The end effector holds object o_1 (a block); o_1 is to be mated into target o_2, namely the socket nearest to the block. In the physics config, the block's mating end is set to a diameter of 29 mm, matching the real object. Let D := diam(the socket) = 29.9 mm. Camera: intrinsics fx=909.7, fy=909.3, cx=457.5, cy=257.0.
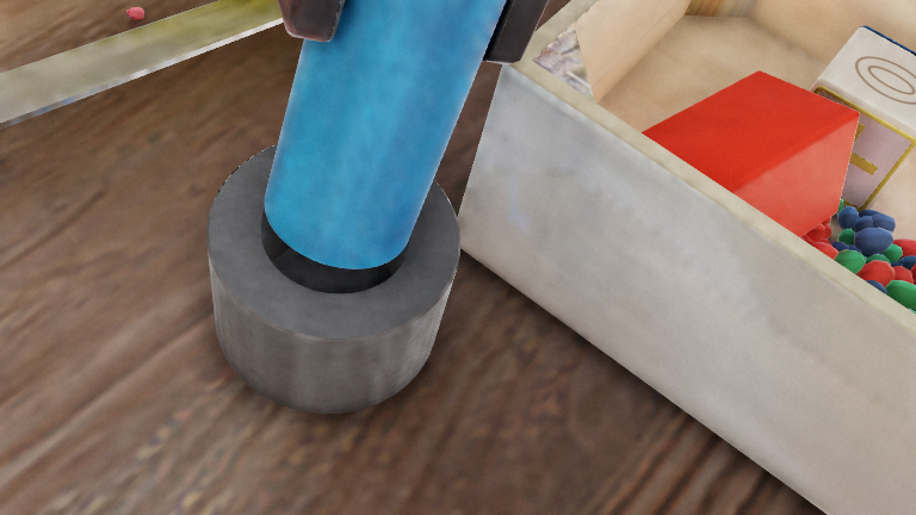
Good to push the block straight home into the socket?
Not yet. Swing the block's tail end 9.3 degrees left and 12.3 degrees closer to the camera, pivoting on its lower end. Then slide it straight in.
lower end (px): (337, 216)
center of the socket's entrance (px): (337, 229)
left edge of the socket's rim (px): (260, 221)
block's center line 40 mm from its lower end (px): (395, 44)
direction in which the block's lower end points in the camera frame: [-0.32, 0.69, 0.65]
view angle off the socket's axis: 35.4 degrees
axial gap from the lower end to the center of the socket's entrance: 5 mm
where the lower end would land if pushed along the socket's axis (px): (336, 230)
